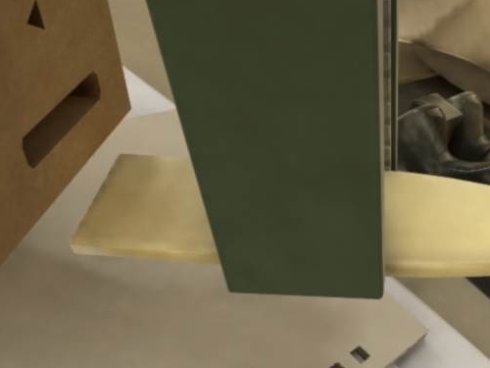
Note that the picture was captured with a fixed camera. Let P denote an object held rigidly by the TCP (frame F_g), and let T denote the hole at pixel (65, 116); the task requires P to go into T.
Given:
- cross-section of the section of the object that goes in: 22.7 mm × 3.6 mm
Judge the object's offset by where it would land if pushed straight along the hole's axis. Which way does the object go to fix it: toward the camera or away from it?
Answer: Toward the camera, 9.8 mm.

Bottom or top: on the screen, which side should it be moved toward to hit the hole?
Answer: top

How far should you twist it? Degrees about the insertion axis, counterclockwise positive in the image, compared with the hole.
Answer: -9

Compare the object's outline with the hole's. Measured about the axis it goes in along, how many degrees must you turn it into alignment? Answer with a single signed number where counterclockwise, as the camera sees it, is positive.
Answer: -9 degrees

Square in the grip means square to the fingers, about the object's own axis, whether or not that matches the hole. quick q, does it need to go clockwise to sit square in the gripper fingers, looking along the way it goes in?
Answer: yes

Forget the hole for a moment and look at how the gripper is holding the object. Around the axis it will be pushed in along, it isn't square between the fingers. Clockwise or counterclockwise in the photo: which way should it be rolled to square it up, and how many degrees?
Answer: clockwise, 9 degrees
